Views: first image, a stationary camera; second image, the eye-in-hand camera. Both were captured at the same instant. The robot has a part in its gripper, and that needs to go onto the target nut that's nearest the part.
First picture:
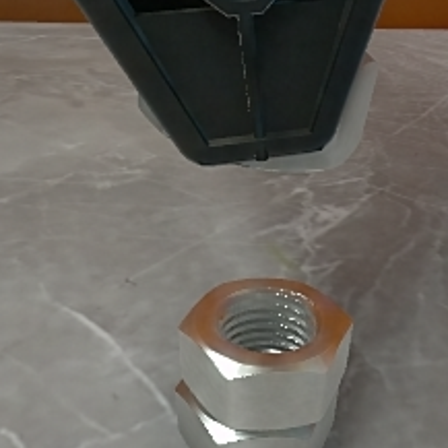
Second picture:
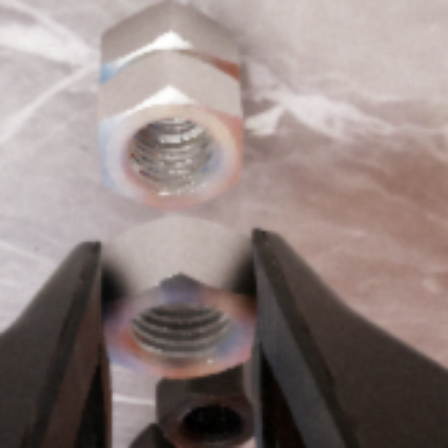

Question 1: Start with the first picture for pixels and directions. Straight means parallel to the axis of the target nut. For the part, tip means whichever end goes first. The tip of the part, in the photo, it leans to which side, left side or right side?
left
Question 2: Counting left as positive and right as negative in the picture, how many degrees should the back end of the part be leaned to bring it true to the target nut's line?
7°
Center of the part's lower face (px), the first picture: (253, 135)
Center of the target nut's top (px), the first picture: (268, 316)
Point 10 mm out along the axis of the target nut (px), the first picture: (270, 259)
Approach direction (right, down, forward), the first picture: [-0.09, 0.82, 0.57]
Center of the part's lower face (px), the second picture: (178, 267)
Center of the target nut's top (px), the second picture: (171, 158)
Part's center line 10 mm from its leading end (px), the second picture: (180, 325)
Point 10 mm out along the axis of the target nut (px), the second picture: (172, 199)
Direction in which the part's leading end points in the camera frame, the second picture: [-0.02, -0.83, 0.55]
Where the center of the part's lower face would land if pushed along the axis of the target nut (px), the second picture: (174, 145)
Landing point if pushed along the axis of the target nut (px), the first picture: (250, 315)
